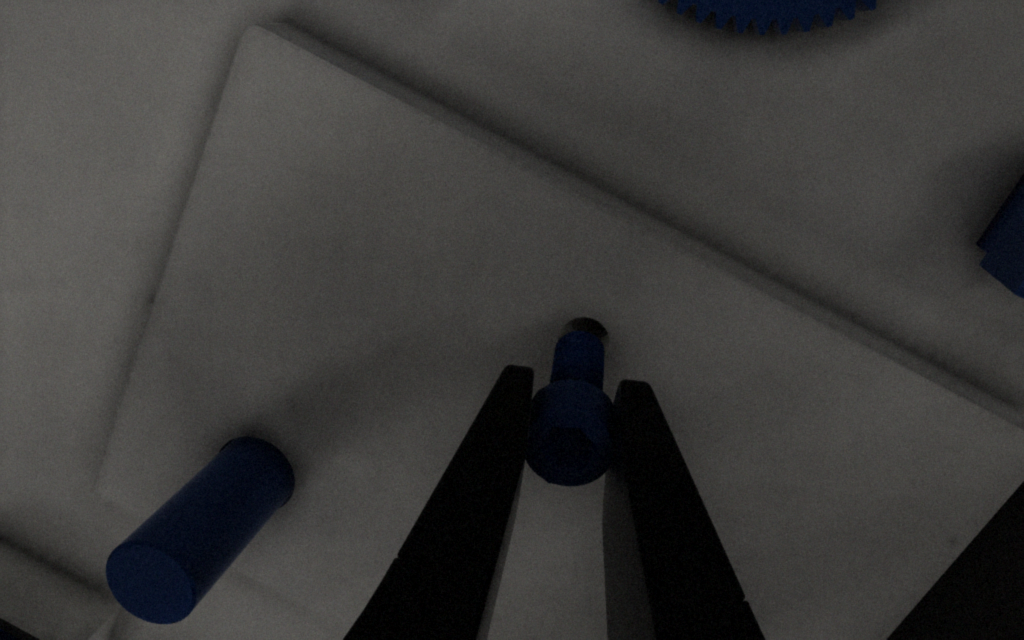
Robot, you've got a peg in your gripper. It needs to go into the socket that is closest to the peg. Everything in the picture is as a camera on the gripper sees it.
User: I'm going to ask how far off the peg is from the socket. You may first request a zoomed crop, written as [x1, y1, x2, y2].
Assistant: [490, 290, 700, 500]
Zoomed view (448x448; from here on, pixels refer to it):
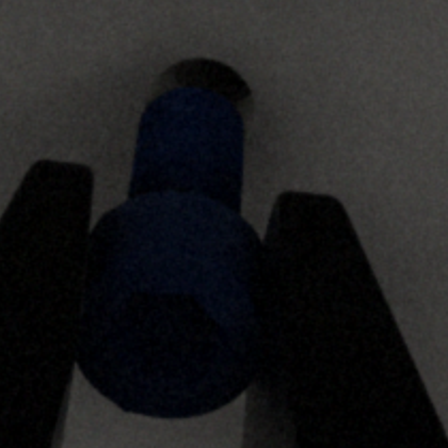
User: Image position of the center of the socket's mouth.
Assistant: (200, 111)
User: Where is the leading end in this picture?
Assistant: (191, 129)
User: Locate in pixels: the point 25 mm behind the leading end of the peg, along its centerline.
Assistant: (172, 304)
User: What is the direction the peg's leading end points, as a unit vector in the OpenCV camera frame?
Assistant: [0.12, -0.42, 0.90]
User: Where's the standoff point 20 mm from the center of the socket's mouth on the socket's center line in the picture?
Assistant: (168, 207)
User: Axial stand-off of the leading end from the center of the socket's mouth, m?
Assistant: 0.0090 m
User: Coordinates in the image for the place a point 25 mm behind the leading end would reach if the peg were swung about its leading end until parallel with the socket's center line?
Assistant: (145, 268)
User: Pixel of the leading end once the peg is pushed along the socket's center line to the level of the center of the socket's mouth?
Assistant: (204, 90)
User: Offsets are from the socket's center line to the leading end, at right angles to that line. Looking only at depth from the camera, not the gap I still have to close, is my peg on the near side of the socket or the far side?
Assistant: It's on the near side.
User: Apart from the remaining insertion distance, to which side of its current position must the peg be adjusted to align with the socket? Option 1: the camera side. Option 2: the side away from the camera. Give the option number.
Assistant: 2
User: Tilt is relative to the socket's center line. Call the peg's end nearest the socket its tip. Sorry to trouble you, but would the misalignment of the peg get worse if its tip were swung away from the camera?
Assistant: No
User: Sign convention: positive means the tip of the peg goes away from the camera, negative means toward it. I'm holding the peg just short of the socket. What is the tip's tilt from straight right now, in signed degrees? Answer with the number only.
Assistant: -5
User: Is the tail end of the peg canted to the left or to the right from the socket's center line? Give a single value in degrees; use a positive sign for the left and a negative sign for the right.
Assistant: -6
